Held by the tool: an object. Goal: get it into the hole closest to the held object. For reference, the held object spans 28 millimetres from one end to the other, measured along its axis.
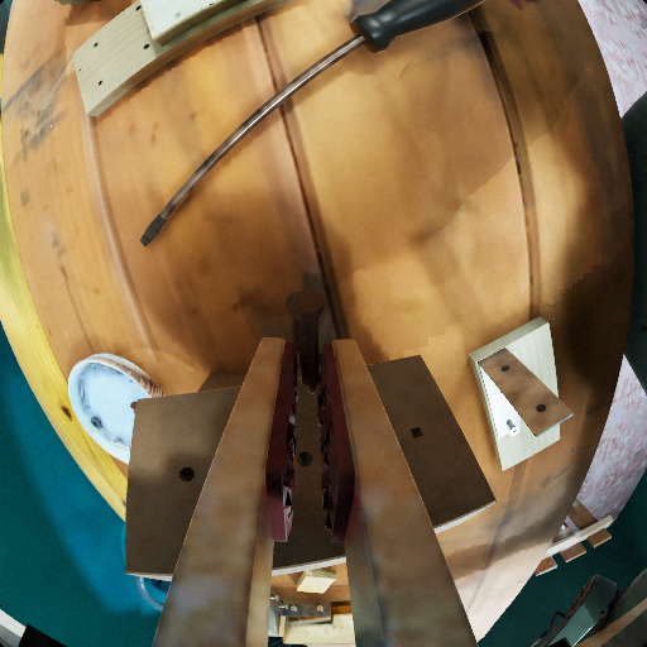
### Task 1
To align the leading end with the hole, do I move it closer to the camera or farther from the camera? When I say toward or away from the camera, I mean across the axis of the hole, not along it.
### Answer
closer
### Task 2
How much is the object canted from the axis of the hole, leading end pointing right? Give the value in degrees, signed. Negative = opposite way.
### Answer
1
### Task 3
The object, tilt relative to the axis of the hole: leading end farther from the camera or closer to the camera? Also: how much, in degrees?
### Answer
closer, 5°
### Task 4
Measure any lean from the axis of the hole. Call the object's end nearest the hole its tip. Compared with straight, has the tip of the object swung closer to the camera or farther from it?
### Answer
closer
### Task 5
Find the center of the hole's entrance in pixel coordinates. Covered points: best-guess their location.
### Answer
[304, 458]
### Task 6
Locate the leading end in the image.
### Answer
[311, 392]
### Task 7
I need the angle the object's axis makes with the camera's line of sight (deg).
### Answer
40°
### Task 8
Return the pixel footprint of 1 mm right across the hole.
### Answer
3.3
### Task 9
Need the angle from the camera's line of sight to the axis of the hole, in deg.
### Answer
23°
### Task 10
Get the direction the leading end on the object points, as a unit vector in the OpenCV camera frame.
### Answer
[0.02, 0.80, 0.61]
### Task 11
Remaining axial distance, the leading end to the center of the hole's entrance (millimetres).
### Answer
24.4 mm
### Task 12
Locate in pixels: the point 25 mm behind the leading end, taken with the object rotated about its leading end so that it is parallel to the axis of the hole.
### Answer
[309, 318]
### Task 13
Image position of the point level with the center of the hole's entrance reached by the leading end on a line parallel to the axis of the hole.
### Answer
[313, 436]
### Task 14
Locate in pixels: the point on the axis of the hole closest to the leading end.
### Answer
[300, 419]
